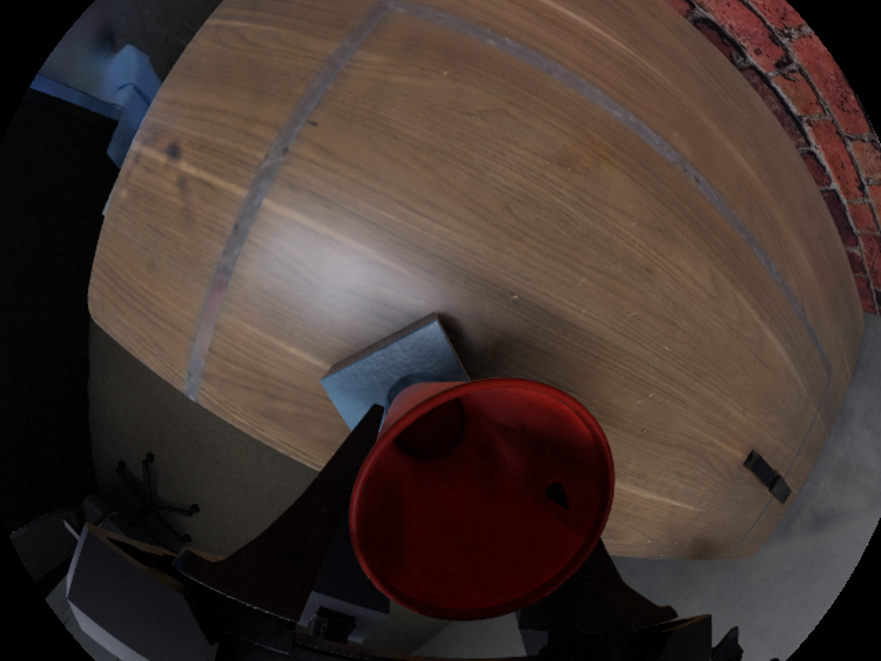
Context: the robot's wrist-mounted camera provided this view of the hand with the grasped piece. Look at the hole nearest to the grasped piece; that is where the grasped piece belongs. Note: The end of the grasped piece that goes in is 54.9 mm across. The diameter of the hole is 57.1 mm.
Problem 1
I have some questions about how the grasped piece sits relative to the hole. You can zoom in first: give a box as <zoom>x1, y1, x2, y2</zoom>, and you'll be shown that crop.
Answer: <zoom>250, 240, 640, 630</zoom>
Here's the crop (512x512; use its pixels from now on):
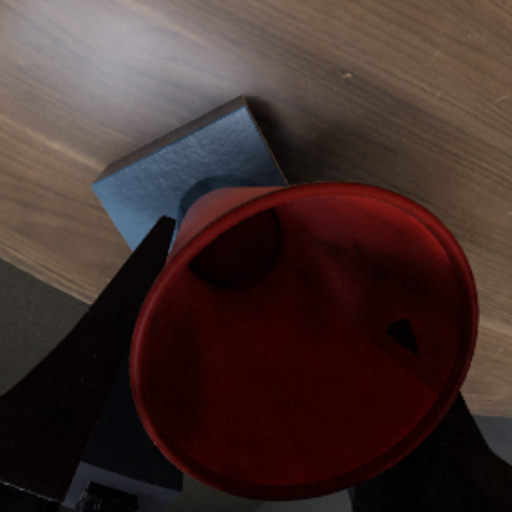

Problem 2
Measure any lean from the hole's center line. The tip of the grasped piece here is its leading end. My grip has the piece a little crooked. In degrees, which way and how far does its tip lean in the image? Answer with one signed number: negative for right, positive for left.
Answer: 7°

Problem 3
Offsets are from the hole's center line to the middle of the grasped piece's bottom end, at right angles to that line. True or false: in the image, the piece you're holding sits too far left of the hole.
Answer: False

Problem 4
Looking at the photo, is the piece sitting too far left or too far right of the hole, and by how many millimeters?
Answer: Too far right, 3 mm

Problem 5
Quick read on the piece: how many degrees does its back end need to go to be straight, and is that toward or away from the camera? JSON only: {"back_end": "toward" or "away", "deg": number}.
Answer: {"back_end": "away", "deg": 15}

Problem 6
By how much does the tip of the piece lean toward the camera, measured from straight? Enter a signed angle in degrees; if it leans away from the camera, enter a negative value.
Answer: -15°

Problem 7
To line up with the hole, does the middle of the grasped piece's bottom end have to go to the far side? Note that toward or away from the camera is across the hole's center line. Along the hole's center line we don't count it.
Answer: yes

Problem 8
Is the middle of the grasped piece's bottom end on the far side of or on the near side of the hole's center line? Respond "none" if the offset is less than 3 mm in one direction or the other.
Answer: near side

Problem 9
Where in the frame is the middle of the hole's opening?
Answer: x=225, y=220

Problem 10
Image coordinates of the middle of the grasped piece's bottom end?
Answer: x=231, y=238

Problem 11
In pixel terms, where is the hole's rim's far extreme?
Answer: x=226, y=263

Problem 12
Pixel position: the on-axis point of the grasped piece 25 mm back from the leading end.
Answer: x=238, y=249

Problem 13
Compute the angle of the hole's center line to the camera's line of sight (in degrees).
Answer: 24

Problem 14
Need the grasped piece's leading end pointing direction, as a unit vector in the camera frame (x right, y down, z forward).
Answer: [-0.17, 0.07, 0.98]

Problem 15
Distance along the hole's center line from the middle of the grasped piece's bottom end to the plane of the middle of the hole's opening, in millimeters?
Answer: Hard to tell at this size: probably 25 to 51 mm. A closer look would settle it.

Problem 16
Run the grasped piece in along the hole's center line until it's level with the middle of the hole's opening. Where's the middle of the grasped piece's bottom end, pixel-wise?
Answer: x=230, y=208

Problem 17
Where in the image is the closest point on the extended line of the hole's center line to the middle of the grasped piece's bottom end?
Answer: x=225, y=251
